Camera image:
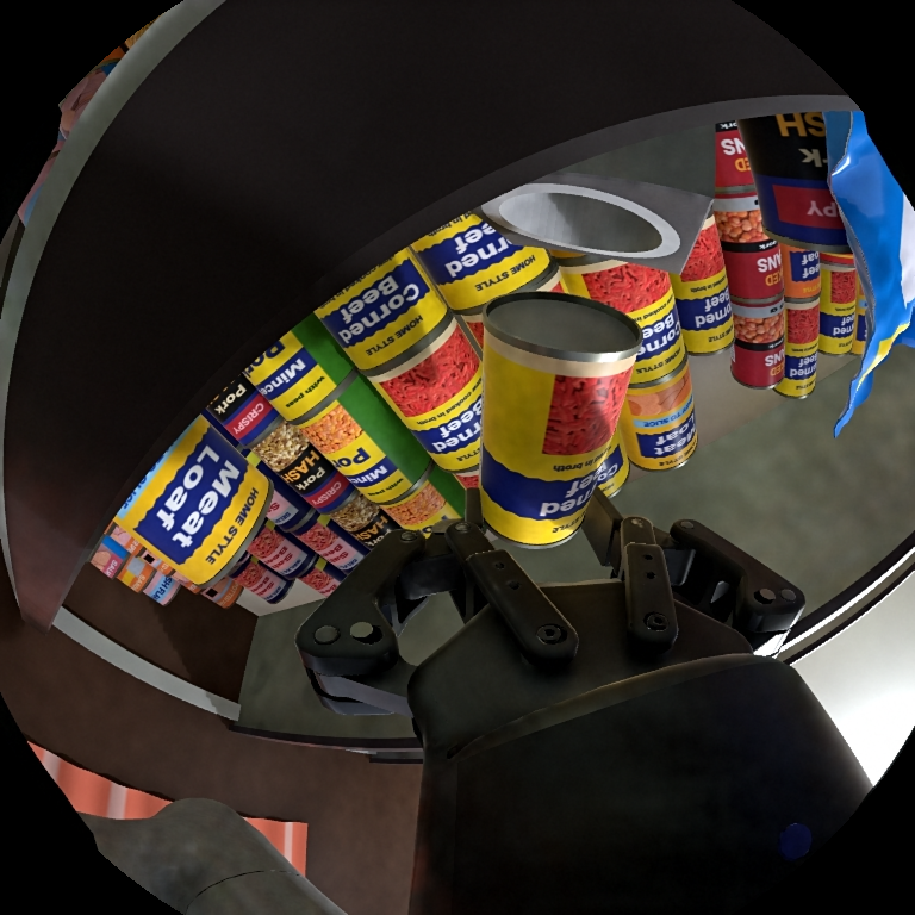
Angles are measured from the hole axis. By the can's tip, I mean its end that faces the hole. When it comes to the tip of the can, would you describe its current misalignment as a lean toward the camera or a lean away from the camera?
Toward
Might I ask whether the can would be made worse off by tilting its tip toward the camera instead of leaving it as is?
Yes
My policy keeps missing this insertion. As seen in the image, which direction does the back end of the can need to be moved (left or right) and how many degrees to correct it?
Left, 3 degrees
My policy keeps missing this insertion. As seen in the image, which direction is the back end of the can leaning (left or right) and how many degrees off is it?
Right, 3 degrees
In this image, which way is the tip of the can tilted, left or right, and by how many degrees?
Left, 3 degrees
